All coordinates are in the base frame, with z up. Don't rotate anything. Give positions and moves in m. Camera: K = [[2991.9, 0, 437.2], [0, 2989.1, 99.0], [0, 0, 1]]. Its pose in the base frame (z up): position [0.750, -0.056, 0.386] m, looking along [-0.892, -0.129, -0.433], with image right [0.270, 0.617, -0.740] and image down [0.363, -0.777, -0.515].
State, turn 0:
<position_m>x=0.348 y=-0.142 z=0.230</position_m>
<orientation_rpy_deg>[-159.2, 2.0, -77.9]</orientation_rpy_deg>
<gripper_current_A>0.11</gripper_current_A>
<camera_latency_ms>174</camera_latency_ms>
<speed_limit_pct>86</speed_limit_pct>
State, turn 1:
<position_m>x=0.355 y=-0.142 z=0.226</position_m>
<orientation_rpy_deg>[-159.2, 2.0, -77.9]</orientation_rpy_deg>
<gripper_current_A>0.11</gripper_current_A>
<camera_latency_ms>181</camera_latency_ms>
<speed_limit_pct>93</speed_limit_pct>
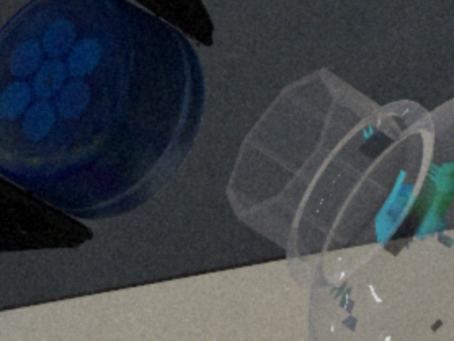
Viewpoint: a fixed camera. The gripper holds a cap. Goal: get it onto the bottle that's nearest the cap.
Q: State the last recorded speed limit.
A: 93%
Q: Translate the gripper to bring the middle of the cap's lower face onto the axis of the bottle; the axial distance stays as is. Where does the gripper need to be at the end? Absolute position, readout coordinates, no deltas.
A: x=0.361 y=-0.130 z=0.226
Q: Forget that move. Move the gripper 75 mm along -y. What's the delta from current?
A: x=0.000 y=-0.075 z=0.000
